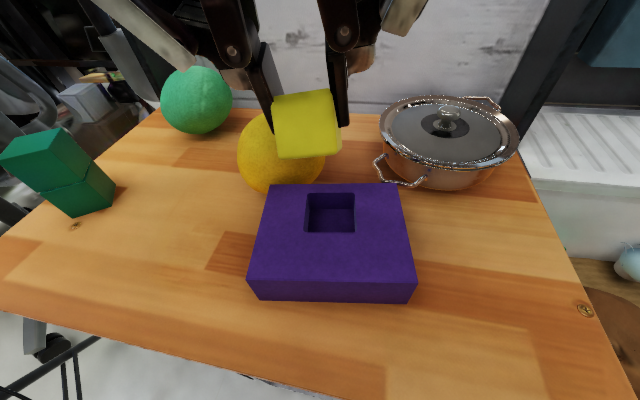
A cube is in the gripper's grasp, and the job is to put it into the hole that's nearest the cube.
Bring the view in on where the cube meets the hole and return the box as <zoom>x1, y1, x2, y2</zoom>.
<zoom>240, 40, 470, 270</zoom>
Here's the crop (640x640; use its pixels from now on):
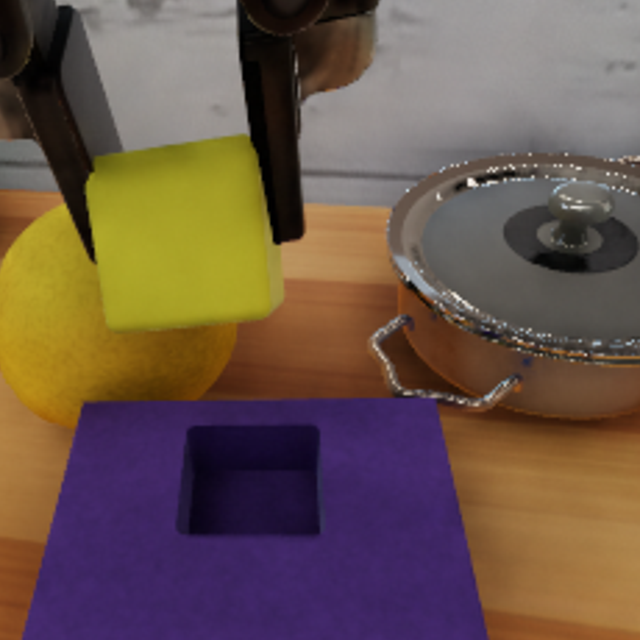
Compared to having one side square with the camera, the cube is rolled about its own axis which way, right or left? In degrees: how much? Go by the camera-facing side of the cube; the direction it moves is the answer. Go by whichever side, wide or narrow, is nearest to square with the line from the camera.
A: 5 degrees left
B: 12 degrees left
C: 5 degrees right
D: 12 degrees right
B
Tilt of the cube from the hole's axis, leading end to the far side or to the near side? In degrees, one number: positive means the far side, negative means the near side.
-33
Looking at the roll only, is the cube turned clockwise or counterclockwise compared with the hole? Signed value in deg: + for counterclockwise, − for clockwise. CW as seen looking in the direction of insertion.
-4
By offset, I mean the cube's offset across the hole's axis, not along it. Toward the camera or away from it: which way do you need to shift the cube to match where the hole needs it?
Toward
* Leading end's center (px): (203, 319)
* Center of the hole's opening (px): (251, 476)
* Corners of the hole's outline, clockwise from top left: (187, 425), (319, 424), (325, 535), (174, 535)
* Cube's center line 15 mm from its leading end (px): (193, 237)
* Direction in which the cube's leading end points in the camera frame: [0.11, 0.96, 0.26]
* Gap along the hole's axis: 0.0340 m
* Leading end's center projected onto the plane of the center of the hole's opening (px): (216, 439)
